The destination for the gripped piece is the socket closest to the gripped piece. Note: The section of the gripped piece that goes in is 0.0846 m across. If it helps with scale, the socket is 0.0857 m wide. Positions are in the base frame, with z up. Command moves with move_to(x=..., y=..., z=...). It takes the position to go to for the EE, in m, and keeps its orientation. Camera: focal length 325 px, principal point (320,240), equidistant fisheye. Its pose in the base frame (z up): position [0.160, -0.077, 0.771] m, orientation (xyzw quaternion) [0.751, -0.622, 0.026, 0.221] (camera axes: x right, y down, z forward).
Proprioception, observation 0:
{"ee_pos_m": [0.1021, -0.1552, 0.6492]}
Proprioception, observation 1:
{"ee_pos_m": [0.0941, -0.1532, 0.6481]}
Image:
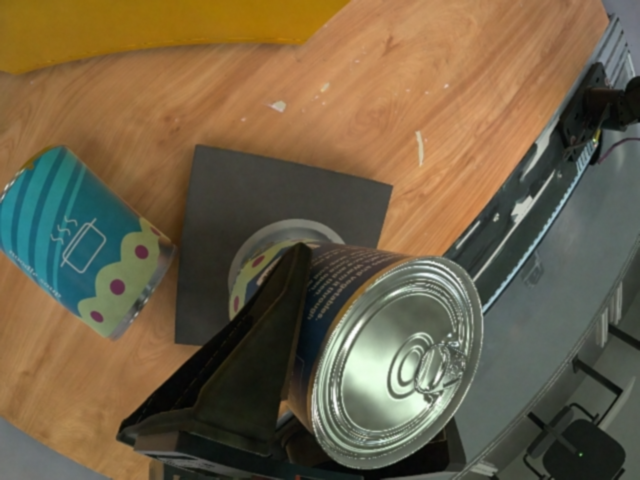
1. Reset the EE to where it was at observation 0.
move_to(x=0.1021, y=-0.1552, z=0.6492)

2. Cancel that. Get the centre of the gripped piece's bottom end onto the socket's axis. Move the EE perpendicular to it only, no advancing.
move_to(x=0.0928, y=-0.1636, z=0.6481)
